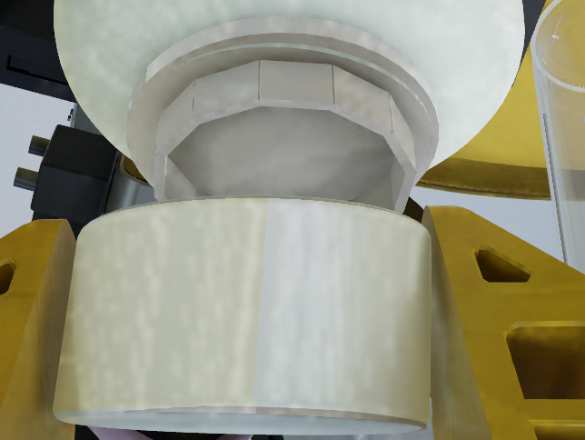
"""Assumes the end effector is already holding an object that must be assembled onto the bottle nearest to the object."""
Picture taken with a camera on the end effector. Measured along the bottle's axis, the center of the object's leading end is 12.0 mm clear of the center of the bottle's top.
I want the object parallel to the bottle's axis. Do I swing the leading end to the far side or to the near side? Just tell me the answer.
far side

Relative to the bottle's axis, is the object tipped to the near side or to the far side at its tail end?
far side

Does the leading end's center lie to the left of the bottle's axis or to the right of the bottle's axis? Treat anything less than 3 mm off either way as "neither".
left

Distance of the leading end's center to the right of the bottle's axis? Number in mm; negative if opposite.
-4.0

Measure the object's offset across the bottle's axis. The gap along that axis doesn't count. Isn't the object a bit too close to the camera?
Yes

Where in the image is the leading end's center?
(253, 233)

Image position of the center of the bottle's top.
(284, 184)

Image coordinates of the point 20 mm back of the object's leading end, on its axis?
(251, 397)

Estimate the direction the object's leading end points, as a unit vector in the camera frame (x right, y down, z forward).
[0.03, -0.94, 0.34]

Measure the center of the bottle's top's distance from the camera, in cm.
14.4 cm

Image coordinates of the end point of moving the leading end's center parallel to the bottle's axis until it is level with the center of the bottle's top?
(254, 158)
